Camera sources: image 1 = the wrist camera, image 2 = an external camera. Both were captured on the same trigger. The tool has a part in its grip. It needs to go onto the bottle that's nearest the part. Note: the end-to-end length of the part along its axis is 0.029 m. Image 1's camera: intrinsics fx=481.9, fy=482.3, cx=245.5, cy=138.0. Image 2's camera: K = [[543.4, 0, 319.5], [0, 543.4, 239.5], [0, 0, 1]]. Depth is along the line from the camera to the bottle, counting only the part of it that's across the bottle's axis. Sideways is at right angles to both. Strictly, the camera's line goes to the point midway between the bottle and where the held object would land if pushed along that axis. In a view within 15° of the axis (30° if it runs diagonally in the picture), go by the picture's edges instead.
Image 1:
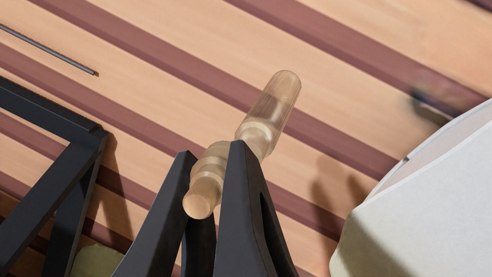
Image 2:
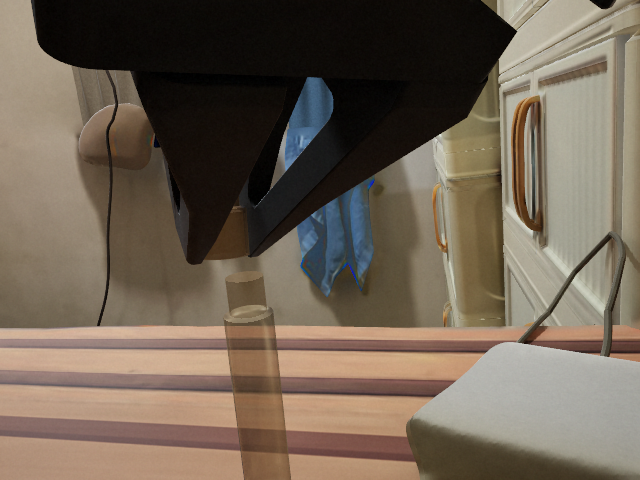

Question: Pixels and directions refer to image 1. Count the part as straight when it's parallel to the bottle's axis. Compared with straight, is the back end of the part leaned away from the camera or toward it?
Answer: Toward the camera
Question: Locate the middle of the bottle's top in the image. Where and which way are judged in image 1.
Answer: (246, 155)
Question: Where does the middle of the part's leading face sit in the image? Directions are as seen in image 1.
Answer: (225, 162)
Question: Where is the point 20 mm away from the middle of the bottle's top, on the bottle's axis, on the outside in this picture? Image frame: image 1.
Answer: (227, 188)
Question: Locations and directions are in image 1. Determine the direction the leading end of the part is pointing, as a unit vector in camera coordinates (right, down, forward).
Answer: [0.21, -0.33, 0.92]
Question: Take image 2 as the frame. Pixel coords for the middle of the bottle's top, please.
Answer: (244, 276)
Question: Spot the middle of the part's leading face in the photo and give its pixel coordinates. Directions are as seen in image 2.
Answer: (224, 256)
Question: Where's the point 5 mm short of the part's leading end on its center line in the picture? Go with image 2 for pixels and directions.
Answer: (222, 237)
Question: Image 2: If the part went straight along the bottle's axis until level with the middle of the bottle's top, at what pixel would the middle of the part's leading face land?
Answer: (226, 278)
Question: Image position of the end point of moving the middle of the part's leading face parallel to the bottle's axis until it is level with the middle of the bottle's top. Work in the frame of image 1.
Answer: (231, 152)
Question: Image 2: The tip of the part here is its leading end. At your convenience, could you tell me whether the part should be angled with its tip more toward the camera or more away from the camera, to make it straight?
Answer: Away
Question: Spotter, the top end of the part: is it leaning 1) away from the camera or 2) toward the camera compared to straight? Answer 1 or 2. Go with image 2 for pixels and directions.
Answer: 1
